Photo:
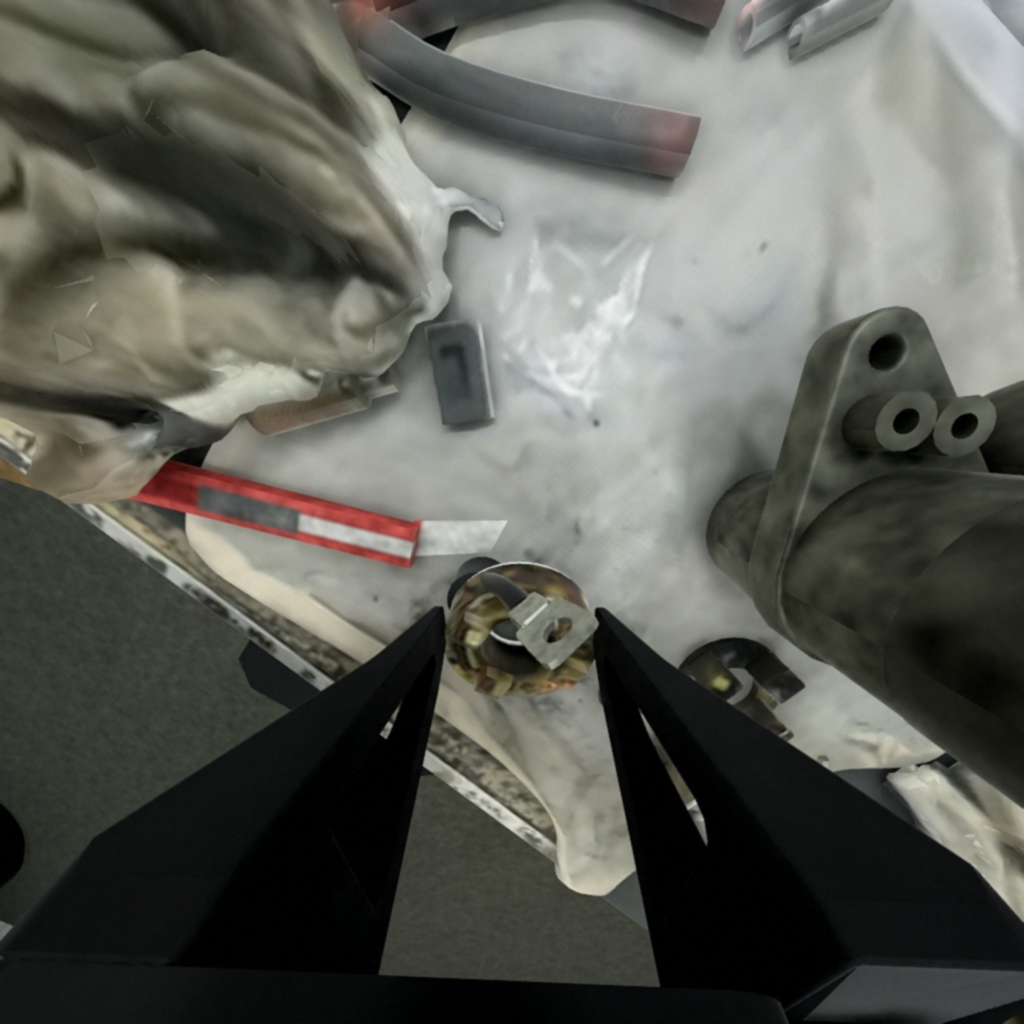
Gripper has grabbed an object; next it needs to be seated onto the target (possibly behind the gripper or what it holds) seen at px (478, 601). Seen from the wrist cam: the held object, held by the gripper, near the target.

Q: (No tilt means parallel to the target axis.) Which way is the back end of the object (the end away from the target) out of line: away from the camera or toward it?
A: Away from the camera

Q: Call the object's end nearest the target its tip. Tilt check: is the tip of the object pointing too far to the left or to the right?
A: left

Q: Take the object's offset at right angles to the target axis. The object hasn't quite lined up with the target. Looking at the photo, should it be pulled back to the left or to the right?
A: It should be pulled back to the left.

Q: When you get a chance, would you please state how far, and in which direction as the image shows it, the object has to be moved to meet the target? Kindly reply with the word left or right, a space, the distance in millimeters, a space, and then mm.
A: left 17.4 mm
